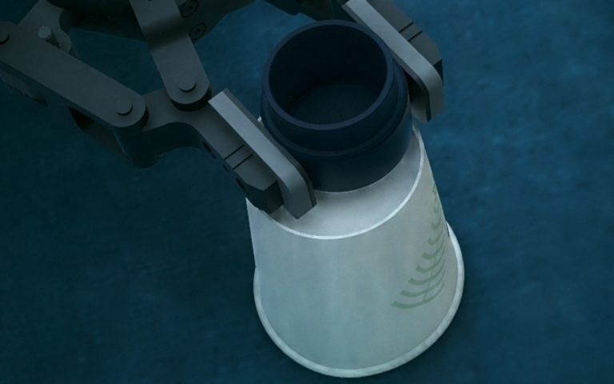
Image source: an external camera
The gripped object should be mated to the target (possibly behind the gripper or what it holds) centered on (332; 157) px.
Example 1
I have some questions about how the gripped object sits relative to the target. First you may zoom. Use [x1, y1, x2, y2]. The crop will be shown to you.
[190, 0, 520, 330]
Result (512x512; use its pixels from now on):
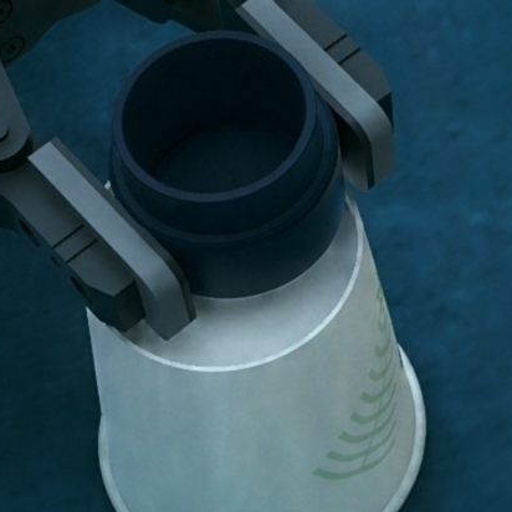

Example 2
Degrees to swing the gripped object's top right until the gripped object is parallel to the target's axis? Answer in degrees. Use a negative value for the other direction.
+1

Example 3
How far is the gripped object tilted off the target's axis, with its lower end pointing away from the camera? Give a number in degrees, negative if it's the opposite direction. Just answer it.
-1

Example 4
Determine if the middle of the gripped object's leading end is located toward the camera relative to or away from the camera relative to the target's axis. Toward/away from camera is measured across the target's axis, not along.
away

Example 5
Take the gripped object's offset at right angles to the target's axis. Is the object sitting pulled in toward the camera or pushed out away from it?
Pushed out away from the camera, 4.3 mm.
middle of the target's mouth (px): (220, 244)
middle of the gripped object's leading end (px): (234, 206)
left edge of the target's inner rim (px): (85, 272)
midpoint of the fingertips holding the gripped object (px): (259, 214)
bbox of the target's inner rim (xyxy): [84, 130, 356, 366]
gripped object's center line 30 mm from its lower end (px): (214, 117)
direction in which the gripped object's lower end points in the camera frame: [0.14, 0.48, 0.86]
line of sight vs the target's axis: 31°

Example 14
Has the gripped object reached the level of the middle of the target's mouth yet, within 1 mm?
no
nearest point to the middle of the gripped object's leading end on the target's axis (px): (217, 230)
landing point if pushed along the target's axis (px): (237, 220)
